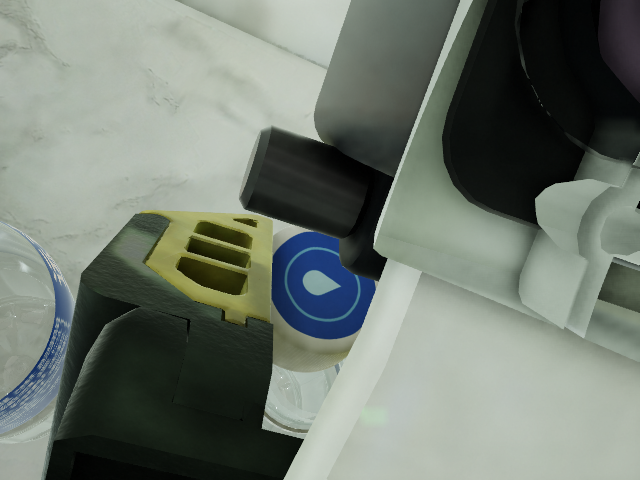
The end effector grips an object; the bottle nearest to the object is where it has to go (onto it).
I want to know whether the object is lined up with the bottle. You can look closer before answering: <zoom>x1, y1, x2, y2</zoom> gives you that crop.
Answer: <zoom>180, 160, 500, 480</zoom>
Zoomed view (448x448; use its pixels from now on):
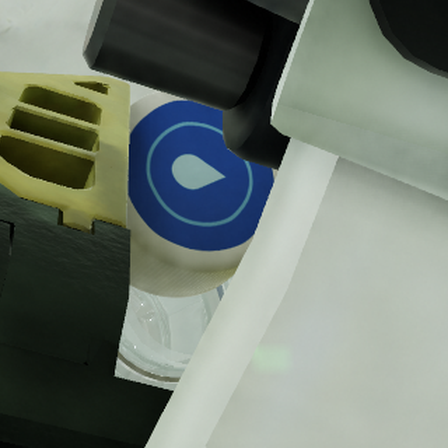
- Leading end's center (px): (169, 206)
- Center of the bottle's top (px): (195, 284)
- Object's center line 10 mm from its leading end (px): (188, 185)
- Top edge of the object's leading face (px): (166, 122)
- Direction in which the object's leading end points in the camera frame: [-0.34, 0.42, 0.84]
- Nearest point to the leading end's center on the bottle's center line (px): (201, 281)
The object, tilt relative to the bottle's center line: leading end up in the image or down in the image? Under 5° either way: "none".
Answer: Down
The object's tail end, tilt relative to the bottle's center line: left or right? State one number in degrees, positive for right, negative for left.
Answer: 5
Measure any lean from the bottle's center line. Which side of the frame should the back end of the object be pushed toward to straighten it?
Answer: Left
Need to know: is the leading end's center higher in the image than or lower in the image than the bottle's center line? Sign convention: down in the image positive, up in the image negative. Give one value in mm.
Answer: -12
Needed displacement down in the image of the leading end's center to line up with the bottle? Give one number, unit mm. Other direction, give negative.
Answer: 12
